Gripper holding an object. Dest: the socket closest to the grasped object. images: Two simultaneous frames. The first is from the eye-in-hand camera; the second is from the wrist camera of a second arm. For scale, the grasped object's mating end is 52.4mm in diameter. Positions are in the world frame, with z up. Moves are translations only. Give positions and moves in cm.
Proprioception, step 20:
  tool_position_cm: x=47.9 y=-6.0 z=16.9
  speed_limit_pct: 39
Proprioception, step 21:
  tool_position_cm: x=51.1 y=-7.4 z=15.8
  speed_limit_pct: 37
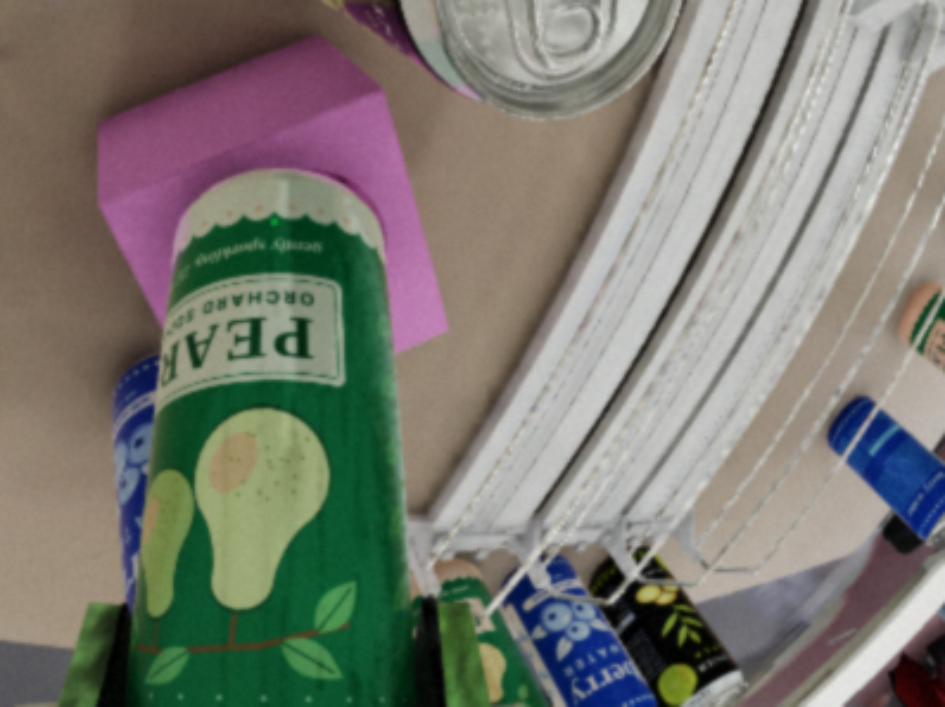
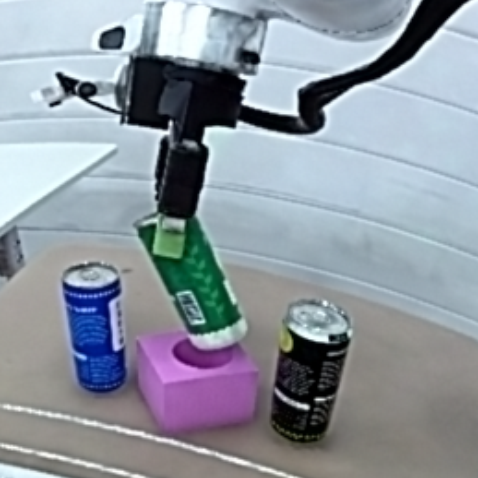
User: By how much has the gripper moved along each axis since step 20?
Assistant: x=3.2 y=-1.4 z=-1.1
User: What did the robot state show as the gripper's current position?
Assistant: x=51.1 y=-7.4 z=15.8
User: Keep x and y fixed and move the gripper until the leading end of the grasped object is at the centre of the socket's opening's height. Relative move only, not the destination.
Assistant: x=0.0 y=0.0 z=-1.2
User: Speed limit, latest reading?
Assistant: 37%
